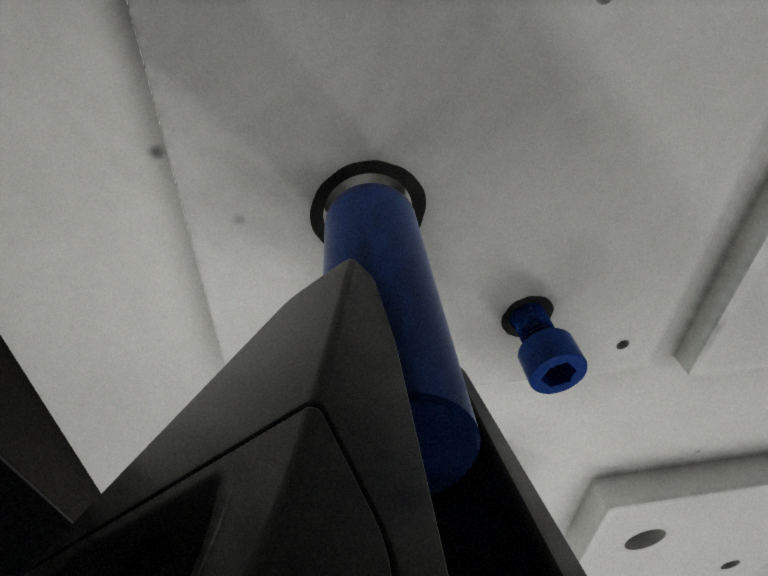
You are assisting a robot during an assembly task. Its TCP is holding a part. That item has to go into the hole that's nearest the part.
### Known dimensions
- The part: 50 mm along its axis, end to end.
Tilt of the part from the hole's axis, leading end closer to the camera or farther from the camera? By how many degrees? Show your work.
If it were straight, the part would be seen about 34° from end-on
It's seen about 27° from end-on
Its rear end leans 34 - 27 = 7° closer to the camera, so its leading end points farther from the camera
=> 7° farther
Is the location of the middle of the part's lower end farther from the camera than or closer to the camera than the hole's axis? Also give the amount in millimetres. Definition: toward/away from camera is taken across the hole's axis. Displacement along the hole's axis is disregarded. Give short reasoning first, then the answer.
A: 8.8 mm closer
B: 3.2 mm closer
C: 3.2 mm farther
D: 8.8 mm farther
Leading end at (370, 224), hole at (368, 213)
Gap along the axis ≈ 8.6 mm
Pushed straight in, it lands at (364, 199)
Its miss has a component of 14.7 px closer to the camera
Scale that way ≈ 4.55 px/mm
Offset = 14.7 / 4.55 = 3.2 mm
=> B
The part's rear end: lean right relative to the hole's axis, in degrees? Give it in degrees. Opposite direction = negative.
-3
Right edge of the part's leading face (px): (415, 214)
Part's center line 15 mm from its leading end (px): (376, 270)
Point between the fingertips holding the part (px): (365, 330)
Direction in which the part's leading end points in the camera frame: [-0.08, -0.55, 0.83]
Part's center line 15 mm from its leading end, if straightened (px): (383, 278)
